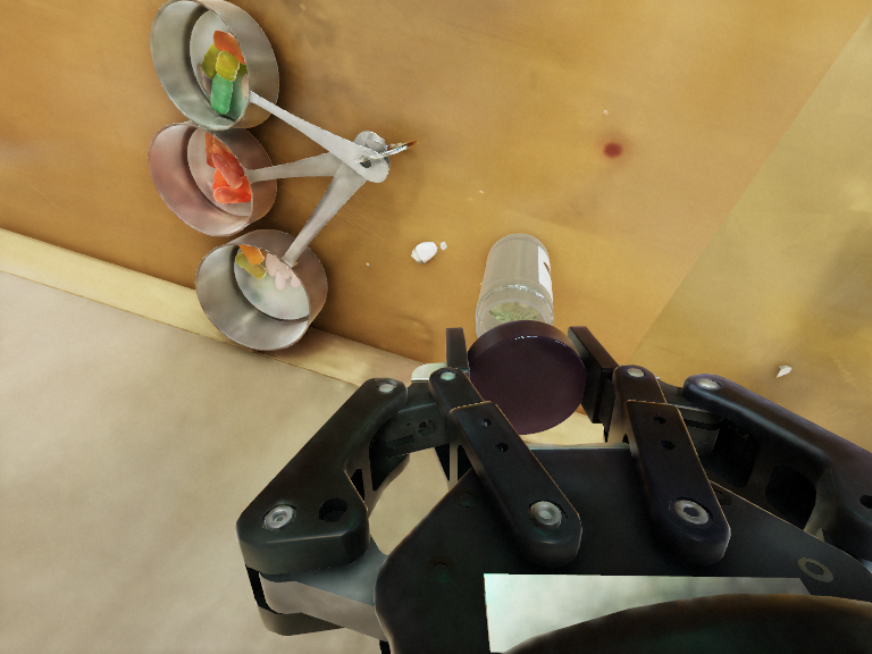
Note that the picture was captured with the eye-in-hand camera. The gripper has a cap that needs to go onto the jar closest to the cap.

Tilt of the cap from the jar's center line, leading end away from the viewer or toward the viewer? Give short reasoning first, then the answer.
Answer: Leading end at (519, 370)
10 mm back along its center line: (524, 386)
If it were straight, that would be at (518, 388)
The difference has a component of 1.7 px toward the viewer
At about 2.08 px/mm, that's 1.7 / 2.08 = 0.8 mm
Its rear end leans asin(0.8 / 10) = 5° that way, so its leading end points away from the viewer
So: Away
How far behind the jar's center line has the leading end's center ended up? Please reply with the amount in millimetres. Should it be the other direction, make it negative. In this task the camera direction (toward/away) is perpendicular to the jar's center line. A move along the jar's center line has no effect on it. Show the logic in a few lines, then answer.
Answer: Leading end at (519, 370), jar at (512, 330)
Gap along the axis ≈ 54.1 mm
Pushed straight on, it lands at (522, 300)
Its miss has a component of 30.8 px toward the viewer
Scale that way ≈ 1.68 px/mm
Offset = 30.8 / 1.68 = 18.3 mm
So: -18.3
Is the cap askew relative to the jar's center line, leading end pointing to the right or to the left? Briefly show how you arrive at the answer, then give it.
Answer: Leading end at (519, 370)
10 mm back along its center line: (524, 386)
If it were straight, that would be at (518, 388)
The difference has a component of 5.3 px to the right
At about 2.83 px/mm, that's 5.3 / 2.83 = 1.9 mm
Its rear end leans asin(1.9 / 10) = 11° that way, so its leading end points to the left
So: Left
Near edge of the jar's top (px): (514, 298)
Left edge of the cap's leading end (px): (462, 372)
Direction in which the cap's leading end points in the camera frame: [0.01, -0.48, 0.88]
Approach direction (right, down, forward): [0.19, -0.55, 0.81]
